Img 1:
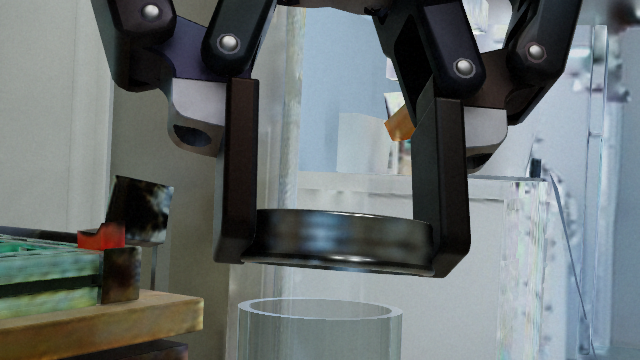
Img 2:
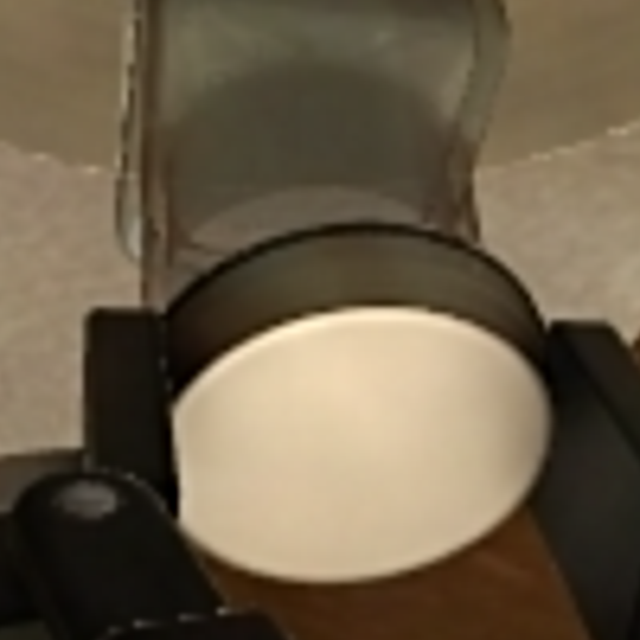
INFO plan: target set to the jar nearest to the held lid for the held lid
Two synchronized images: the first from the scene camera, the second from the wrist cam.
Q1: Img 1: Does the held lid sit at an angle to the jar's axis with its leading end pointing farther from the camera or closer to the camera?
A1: closer

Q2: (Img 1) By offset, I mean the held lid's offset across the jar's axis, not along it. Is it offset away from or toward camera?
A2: Toward

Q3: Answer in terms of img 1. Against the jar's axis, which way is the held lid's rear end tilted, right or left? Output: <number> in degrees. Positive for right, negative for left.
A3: 2

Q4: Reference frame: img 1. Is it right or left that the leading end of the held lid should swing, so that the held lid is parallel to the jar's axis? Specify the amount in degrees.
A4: 2° right

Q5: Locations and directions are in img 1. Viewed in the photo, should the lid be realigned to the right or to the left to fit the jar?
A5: Left

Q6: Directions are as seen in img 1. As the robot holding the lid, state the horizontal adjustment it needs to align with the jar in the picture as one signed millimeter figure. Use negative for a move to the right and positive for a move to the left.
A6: +3 mm
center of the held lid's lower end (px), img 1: [336, 268]
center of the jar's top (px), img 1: [320, 307]
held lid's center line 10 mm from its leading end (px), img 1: [340, 224]
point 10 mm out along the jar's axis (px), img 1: [321, 263]
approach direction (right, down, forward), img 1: [-0.03, 1.00, 0.01]
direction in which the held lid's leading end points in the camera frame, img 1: [-0.08, 0.99, -0.11]
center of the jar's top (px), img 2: [314, 295]
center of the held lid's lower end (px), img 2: [342, 378]
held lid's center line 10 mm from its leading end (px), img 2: [354, 448]
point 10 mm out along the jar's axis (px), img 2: [318, 367]
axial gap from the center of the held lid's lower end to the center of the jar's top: 9 mm
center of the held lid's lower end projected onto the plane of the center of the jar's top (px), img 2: [337, 314]
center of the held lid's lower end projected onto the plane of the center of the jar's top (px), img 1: [335, 309]
